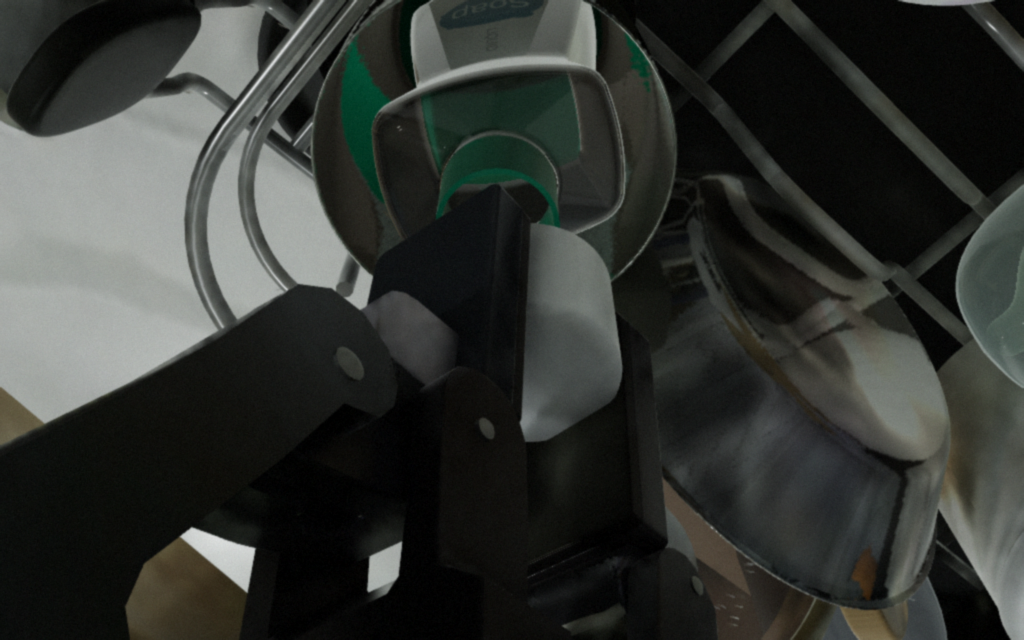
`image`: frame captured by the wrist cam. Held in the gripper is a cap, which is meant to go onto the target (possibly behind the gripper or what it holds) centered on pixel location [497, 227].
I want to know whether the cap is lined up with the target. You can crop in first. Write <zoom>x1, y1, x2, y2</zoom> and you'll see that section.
<zoom>350, 70, 770, 490</zoom>
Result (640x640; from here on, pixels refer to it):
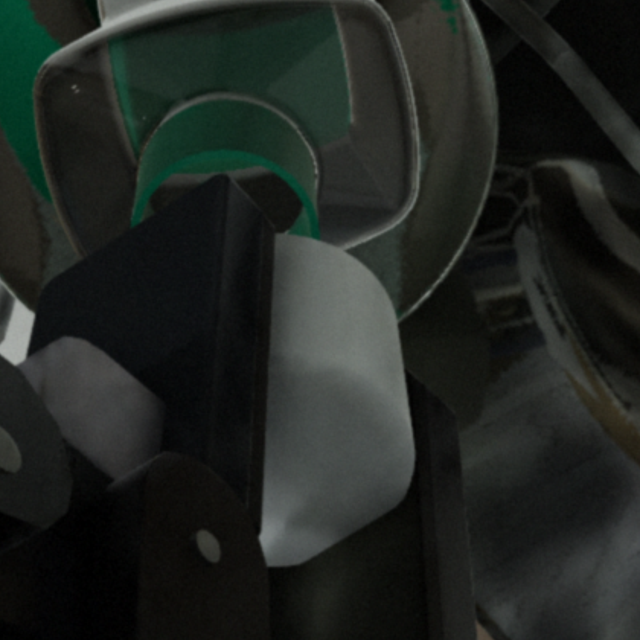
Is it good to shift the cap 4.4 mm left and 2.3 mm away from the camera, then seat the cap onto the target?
Not yet. Swing the cap's tail end 8° towards the camera, pivoting on its leading end. Then make that move, and guide it straight on.
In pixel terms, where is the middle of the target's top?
[224, 239]
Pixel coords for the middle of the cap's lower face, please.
[269, 340]
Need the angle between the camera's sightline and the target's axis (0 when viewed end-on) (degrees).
24
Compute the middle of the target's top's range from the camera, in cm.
17.7 cm
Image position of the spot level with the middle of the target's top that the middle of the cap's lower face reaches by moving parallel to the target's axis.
[266, 219]
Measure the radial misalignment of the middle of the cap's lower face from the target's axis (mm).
5.0
